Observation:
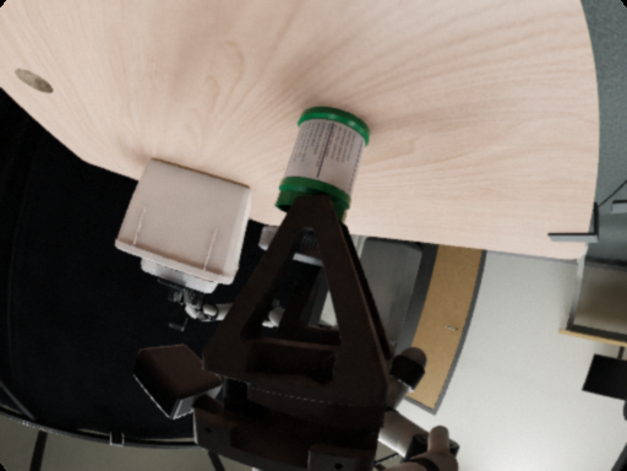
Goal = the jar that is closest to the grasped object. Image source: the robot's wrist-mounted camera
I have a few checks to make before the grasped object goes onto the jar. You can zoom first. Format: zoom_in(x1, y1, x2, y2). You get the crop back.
zoom_in(240, 160, 380, 300)
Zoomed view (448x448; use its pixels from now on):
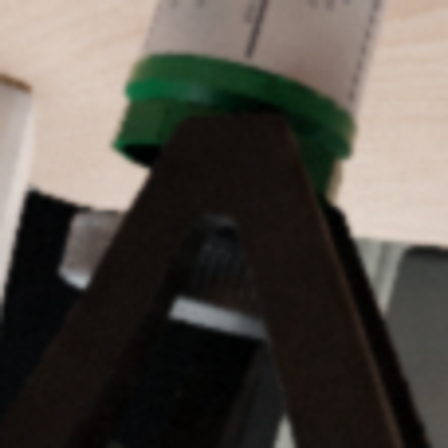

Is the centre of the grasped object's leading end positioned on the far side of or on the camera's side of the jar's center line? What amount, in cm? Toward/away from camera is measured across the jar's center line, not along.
Hard to tell from this view: somewhere between 0.4 cm to the camera's side and 1.2 cm to the far side. I'd look again from closer, or from another side.

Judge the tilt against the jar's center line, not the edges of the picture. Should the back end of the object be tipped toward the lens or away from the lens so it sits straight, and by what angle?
Away from the lens, 4°

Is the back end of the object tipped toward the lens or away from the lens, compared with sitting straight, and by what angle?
Toward the lens, 4°
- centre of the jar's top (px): (222, 178)
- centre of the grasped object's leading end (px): (203, 254)
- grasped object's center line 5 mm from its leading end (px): (194, 285)
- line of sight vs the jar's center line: 81 degrees
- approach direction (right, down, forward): [0.27, -0.96, 0.09]
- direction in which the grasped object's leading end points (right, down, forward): [0.26, -0.95, 0.17]
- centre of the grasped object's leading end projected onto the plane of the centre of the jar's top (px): (224, 181)
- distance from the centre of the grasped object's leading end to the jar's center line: 0.3 cm
